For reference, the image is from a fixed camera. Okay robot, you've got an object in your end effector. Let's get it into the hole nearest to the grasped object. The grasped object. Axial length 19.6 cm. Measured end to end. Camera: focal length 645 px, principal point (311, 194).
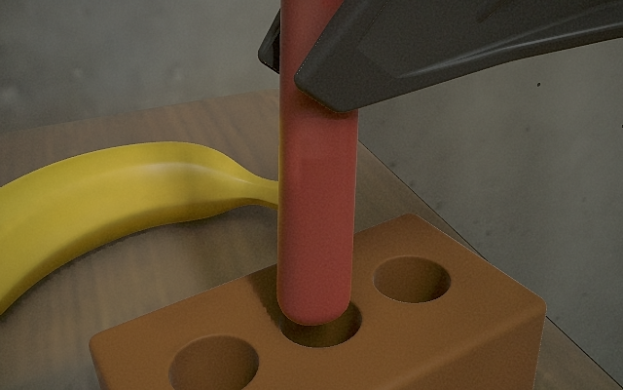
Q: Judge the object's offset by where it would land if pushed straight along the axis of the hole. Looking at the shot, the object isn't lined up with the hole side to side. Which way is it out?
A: Left

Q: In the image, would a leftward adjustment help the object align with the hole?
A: No

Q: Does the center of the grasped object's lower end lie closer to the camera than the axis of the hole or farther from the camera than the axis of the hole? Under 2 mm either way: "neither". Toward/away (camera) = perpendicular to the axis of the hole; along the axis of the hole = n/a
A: neither

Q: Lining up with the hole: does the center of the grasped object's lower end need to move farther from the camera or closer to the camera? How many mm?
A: 1 mm farther

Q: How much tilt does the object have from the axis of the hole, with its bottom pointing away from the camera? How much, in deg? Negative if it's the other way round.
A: -3

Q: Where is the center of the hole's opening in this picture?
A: (320, 318)

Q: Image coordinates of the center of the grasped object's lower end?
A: (312, 315)

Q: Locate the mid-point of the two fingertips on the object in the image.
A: (296, 84)

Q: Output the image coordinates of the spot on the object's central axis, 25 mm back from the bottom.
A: (313, 223)

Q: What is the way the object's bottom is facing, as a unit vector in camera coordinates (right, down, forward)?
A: [0.00, 0.89, 0.45]

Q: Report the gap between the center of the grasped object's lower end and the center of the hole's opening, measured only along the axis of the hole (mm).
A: 2

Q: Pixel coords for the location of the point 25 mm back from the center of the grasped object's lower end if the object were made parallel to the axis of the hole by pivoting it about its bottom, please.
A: (308, 226)
